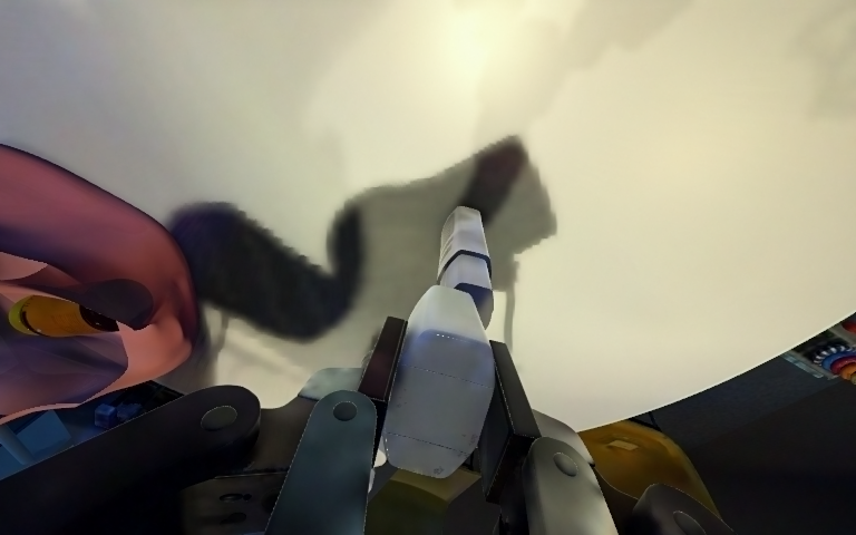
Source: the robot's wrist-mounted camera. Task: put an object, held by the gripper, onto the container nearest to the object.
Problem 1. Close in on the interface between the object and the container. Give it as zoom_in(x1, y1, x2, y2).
zoom_in(300, 230, 590, 520)
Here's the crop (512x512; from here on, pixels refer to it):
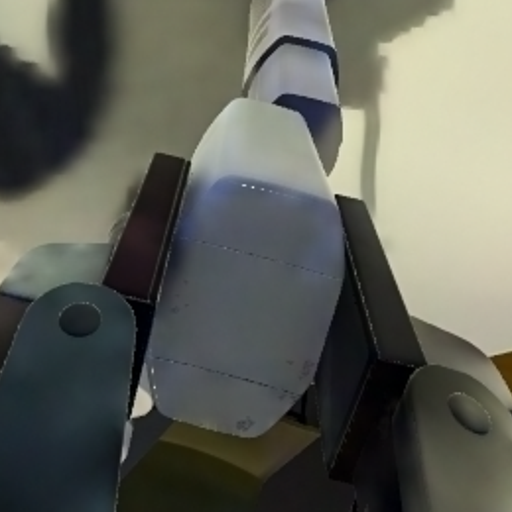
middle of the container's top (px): [289, 156]
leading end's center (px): [245, 189]
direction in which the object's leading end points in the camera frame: [0.05, -0.21, 0.98]
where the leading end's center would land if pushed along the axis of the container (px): [248, 146]
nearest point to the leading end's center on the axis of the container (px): [291, 199]
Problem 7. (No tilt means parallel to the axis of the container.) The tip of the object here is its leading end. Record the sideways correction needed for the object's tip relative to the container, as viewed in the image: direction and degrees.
Right, 2°
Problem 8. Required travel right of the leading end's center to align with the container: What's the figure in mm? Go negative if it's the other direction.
11
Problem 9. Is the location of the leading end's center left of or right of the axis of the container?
left
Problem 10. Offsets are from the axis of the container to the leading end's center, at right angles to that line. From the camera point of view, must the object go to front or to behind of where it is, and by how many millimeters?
To behind, 3 mm
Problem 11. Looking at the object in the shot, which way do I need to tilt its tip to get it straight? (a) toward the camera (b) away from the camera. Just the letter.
a
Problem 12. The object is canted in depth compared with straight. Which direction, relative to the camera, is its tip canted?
Away from the camera
